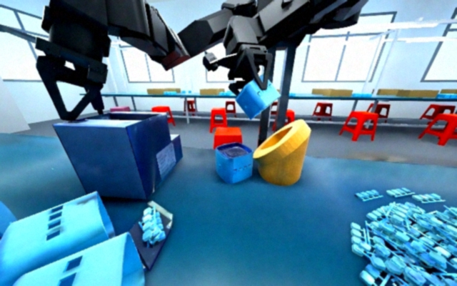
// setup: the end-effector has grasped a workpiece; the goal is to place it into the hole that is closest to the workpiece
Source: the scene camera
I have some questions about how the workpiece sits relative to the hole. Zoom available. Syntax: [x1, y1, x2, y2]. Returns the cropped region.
[230, 80, 330, 180]
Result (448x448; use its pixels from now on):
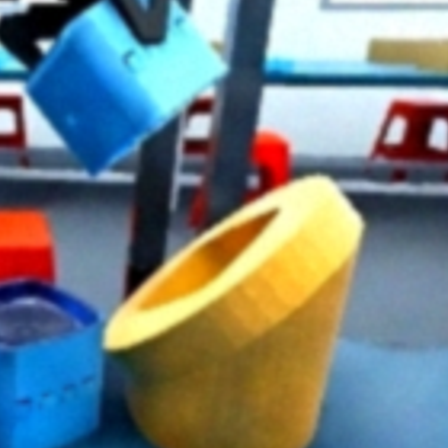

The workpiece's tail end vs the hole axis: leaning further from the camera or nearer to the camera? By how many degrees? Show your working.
If it were straight, the workpiece would be seen about 90° from end-on
It's seen about 91° from end-on
Its tail end leans 91 - 90 = 1° further from the camera, so its leading end points nearer to the camera
Answer: 1° further
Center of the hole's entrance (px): (204, 262)
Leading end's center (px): (157, 127)
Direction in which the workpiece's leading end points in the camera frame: [0.61, 0.79, 0.01]
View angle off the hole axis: 78°
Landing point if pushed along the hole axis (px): (242, 229)
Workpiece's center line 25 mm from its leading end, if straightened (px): (128, 92)
